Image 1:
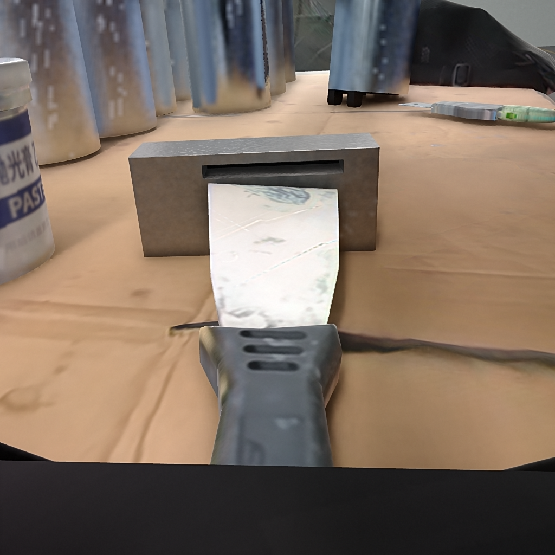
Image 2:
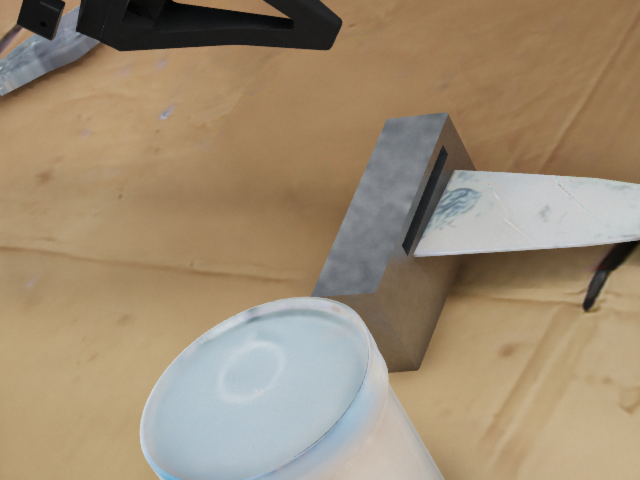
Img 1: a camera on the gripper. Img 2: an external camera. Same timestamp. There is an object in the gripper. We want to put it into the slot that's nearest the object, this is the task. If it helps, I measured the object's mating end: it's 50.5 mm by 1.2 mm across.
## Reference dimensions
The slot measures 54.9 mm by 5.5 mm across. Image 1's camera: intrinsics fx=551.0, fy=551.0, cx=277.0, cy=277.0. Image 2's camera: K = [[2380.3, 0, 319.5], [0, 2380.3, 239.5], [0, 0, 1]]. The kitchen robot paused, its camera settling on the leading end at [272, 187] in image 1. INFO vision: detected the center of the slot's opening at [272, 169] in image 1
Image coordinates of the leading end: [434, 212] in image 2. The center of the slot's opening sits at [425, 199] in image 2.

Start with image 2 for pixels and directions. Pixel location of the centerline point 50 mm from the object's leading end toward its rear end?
[559, 213]
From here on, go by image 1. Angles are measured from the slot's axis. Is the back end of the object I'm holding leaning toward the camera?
No.
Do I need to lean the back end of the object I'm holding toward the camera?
Yes.
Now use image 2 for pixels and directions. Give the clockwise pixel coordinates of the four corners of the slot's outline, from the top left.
[442, 144], [448, 154], [407, 256], [401, 245]
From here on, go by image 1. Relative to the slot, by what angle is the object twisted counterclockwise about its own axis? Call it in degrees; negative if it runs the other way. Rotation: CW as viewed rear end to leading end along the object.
-5.2
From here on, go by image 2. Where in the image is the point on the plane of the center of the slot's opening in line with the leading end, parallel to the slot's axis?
[432, 212]
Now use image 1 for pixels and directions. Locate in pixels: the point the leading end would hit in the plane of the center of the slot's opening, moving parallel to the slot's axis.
[272, 186]
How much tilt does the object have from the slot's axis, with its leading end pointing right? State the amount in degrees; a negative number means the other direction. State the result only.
0.1
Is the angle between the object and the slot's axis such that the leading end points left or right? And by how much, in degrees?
Right, 0.1 degrees
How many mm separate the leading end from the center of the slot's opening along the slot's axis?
0.9 mm
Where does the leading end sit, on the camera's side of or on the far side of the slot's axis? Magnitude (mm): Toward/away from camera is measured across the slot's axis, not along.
Far side, 6.9 mm
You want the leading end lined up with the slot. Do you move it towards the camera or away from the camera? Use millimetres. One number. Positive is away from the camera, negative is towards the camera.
-6.9
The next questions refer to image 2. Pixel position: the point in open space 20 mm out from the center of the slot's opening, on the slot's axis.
[473, 194]
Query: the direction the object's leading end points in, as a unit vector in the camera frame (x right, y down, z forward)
[-0.90, -0.01, 0.43]
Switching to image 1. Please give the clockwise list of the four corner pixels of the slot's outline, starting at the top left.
[201, 165], [343, 159], [343, 173], [202, 179]
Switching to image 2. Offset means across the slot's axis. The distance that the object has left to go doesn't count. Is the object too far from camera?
Yes
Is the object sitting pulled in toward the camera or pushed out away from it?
Pushed out away from the camera, 4.4 mm.
